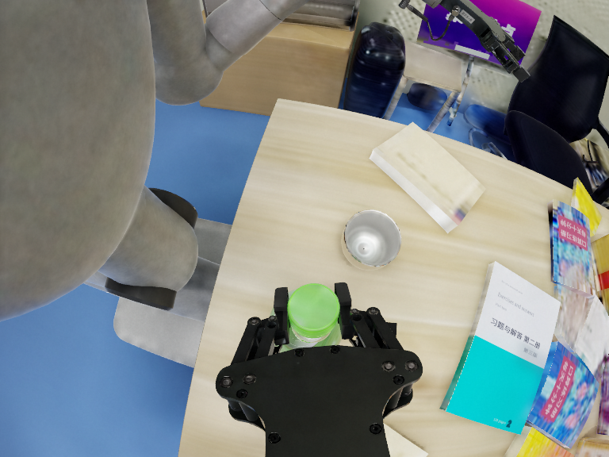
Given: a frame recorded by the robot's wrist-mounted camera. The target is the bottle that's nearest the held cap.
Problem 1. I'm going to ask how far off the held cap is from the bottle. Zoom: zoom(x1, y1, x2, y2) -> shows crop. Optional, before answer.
zoom(280, 260, 380, 360)
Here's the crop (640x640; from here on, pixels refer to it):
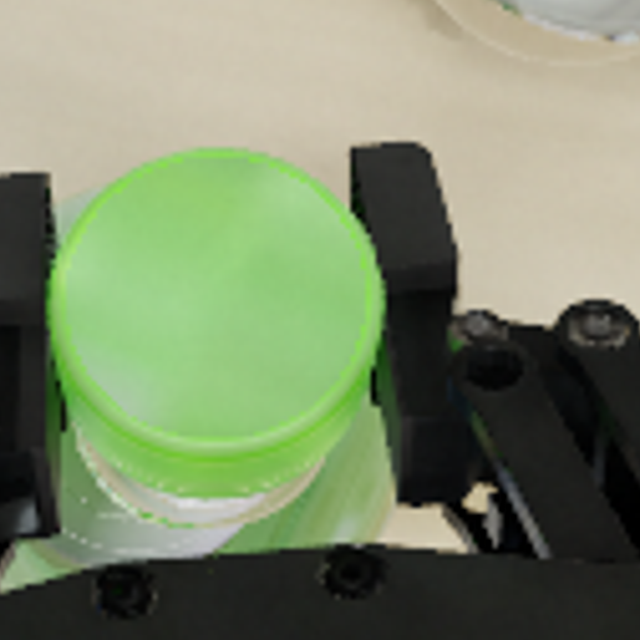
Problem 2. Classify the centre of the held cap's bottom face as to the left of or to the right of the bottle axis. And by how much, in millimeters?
Left, 0.6 mm
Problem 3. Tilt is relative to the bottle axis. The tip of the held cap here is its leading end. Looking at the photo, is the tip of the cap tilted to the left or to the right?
To the right.
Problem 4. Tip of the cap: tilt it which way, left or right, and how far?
5° to the left
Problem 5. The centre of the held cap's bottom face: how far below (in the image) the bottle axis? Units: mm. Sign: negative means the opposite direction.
-5.0
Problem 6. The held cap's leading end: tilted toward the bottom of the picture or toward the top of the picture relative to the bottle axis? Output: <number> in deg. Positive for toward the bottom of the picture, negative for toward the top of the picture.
13
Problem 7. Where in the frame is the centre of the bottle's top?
(214, 404)
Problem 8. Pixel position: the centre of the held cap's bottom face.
(214, 349)
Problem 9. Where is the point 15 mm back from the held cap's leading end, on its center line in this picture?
(211, 302)
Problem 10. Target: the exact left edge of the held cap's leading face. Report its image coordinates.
(57, 353)
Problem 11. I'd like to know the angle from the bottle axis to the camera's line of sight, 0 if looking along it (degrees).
5 degrees
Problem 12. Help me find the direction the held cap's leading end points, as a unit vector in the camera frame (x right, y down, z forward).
[0.05, 0.56, 0.83]
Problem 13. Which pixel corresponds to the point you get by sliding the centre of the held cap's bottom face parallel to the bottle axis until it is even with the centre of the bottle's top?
(208, 355)
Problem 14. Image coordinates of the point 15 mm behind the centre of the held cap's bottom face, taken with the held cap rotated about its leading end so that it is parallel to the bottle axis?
(228, 338)
